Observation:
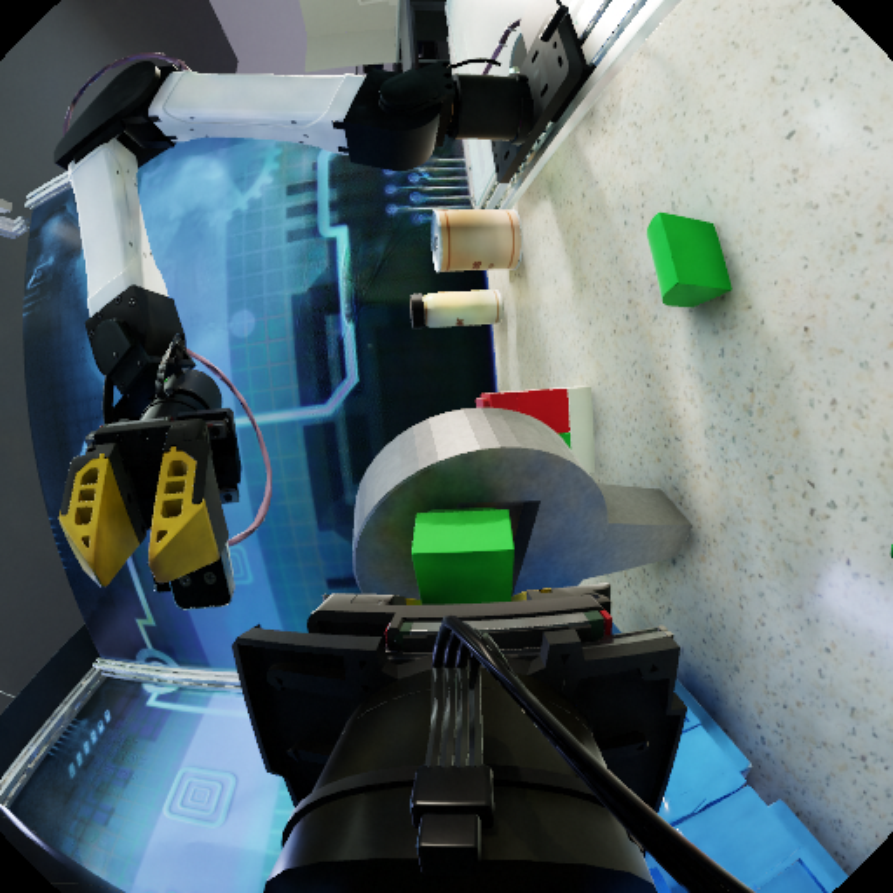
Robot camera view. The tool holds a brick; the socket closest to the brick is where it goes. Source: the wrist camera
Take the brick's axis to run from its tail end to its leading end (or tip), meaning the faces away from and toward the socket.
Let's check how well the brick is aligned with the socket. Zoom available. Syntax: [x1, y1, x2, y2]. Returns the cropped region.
[330, 410, 600, 680]
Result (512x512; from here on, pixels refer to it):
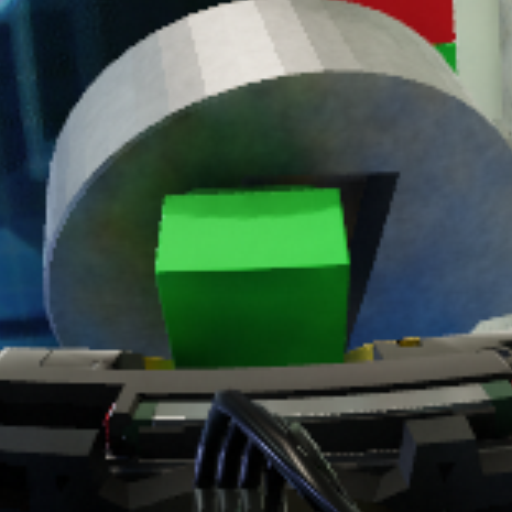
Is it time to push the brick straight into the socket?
No. Swing the brick's tail end 9.8 degrees right, pivoting on its leading end. Roll it 10.0 degrees clockwise, as seen from its tail end. Move the brick 8.2 mm right and 6.9 mm away from the camera. Then guide it straight in.
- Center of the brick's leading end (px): (258, 289)
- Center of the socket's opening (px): (298, 289)
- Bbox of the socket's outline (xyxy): [212, 172, 400, 382]
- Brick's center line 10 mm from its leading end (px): (259, 325)
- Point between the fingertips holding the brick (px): (266, 379)
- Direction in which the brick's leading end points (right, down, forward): [0.02, -0.53, 0.85]
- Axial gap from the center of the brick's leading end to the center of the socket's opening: 3.0 mm
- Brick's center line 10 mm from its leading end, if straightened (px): (267, 324)
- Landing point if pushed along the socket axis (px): (256, 279)
